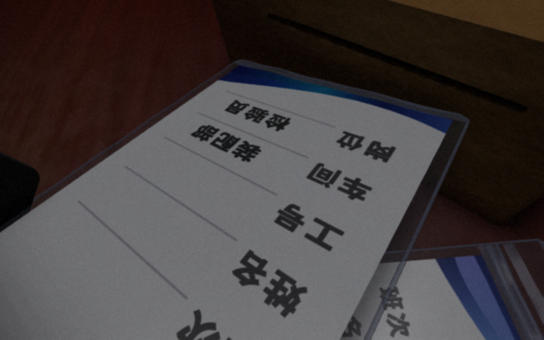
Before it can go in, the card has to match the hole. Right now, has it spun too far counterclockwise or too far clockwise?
counterclockwise

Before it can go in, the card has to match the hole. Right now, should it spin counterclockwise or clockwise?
clockwise

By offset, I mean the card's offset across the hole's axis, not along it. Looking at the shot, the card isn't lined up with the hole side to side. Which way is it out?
Left

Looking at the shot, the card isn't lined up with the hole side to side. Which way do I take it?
Right

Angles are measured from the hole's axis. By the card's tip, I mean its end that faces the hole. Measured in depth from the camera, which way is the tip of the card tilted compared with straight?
Away from the camera

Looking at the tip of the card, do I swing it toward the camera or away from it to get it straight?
Toward

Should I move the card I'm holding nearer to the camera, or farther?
I should move it nearer.

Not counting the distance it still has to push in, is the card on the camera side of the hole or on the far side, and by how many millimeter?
On the far side, 10 mm.

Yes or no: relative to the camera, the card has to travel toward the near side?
Yes
